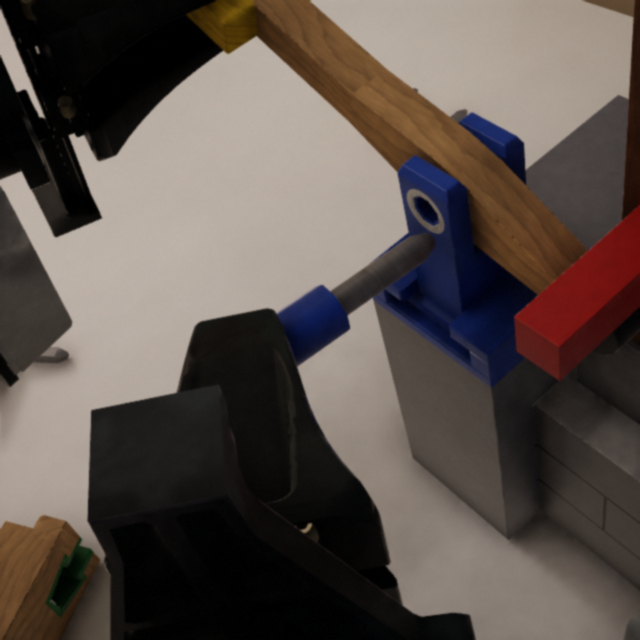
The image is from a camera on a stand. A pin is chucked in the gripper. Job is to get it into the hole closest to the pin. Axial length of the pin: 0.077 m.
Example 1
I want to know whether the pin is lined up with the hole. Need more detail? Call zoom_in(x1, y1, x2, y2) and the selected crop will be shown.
zoom_in(340, 180, 500, 340)
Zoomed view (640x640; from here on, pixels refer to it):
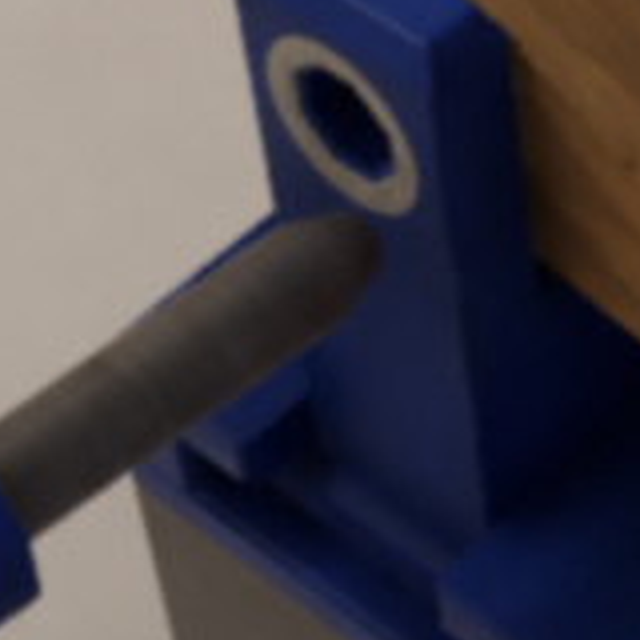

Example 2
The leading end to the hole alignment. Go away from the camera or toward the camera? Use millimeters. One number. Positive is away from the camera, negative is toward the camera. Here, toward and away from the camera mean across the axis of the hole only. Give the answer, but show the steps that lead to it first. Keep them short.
Leading end at [364, 237], hole at [342, 125]
Gap along the axis ≈ 5.2 mm
Pushed straight in, it lands at [418, 193]
Its miss has a component of 16.4 px toward the camera
Scale that way ≈ 6.17 px/mm
Offset = 16.4 / 6.17 = 2.7 mm
=> 2.7

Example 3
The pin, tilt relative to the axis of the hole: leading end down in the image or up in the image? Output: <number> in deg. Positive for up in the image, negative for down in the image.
-4

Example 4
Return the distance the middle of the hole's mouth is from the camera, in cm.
27.1 cm

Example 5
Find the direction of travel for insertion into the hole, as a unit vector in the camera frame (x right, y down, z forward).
[0.75, -0.61, 0.28]

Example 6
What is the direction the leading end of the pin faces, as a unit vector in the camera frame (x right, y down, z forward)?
[0.79, -0.55, 0.27]

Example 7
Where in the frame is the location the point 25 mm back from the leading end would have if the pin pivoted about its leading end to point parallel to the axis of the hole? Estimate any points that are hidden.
[98, 453]
